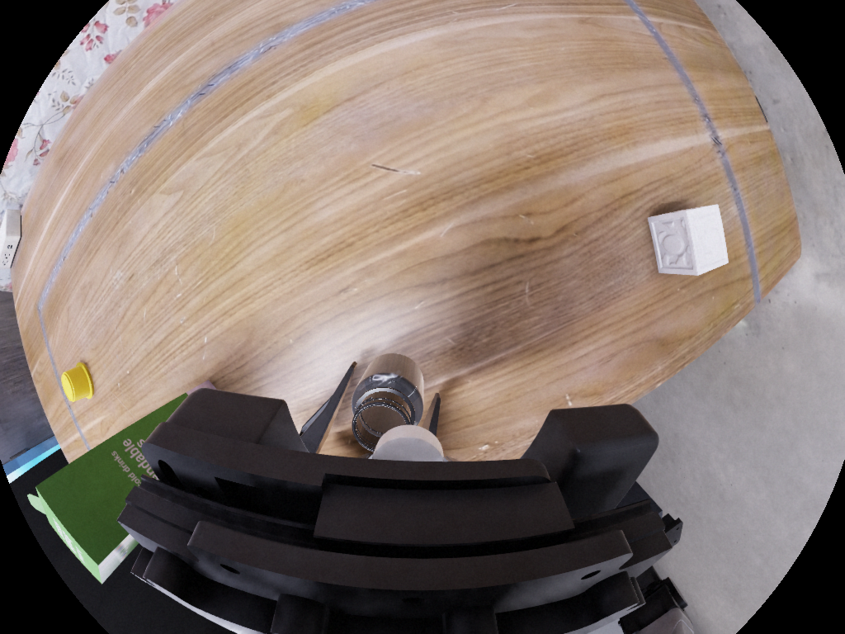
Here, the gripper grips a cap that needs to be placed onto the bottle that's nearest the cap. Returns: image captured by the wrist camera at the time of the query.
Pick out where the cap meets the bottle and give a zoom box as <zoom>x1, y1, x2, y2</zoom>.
<zoom>280, 350, 480, 550</zoom>
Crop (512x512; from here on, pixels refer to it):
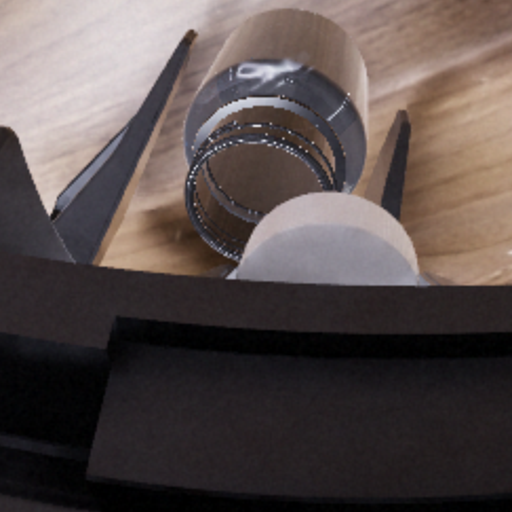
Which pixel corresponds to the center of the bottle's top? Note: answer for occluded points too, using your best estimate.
(258, 204)
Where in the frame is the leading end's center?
(330, 272)
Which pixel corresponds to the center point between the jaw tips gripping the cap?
(322, 286)
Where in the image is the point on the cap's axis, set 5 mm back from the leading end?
(329, 282)
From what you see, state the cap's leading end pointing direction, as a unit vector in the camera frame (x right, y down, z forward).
[0.00, 0.04, 1.00]
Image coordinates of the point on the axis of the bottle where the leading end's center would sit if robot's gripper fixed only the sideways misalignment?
(254, 220)
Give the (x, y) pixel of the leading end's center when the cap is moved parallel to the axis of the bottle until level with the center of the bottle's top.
(331, 255)
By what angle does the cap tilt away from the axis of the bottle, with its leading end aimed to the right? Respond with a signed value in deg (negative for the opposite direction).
1
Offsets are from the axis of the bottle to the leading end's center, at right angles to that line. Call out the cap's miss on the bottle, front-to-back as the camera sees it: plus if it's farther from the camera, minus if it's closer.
+10 mm
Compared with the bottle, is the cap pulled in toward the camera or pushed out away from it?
Pushed out
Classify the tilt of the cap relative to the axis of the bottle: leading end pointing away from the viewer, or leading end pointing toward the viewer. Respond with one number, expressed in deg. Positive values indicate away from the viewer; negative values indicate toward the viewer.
11
